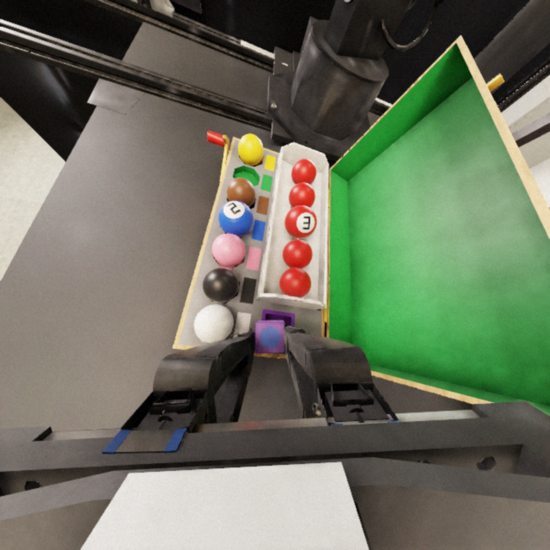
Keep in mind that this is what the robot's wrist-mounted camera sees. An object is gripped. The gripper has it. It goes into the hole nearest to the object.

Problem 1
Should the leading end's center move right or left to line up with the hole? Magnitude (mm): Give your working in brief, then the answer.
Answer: Leading end at (271, 333), hole at (277, 329)
Gap along the axis ≈ 7.8 mm
Pushed straight in, it lands at (269, 333)
Its miss has a component of 8.4 px left
Scale that way ≈ 1.07 px/mm
Offset = 8.4 / 1.07 = 7.9 mm
Answer: Right, 7.9 mm

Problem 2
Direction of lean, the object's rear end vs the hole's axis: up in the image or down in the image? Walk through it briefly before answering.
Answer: Leading end at (271, 333)
20 mm back along its center line: (270, 336)
If it were straight, that would be at (277, 334)
The difference has a component of 2.3 px down in the image
At about 1.43 px/mm, that's 2.3 / 1.43 = 1.6 mm
Its rear end leans asin(1.6 / 20) = 5° that way, so its leading end points up in the image
Answer: Down

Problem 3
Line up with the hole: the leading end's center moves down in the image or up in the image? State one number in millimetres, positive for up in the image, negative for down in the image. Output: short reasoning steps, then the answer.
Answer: Leading end at (271, 333), hole at (277, 329)
Gap along the axis ≈ 7.8 mm
Pushed straight in, it lands at (269, 333)
Its miss has a component of 4.2 px down in the image
Scale that way ≈ 1.16 px/mm
Offset = 4.2 / 1.16 = 3.6 mm
Answer: 3.6

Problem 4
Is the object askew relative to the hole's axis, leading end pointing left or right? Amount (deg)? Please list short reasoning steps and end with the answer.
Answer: Leading end at (271, 333)
20 mm back along its center line: (270, 336)
If it were straight, that would be at (277, 334)
The difference has a component of 6.9 px left
At about 1.3 px/mm, that's 6.9 / 1.3 = 5.3 mm
Its rear end leans asin(5.3 / 20) = 15° that way, so its leading end points right
Answer: Right, 15°

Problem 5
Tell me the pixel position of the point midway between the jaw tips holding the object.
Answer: (270, 330)

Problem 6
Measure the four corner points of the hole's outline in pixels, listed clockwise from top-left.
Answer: (266, 313), (291, 317), (289, 345), (261, 341)

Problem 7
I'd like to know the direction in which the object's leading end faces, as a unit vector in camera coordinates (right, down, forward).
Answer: [0.01, 0.22, 0.98]

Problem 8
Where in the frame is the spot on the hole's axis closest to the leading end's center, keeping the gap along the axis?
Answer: (279, 329)
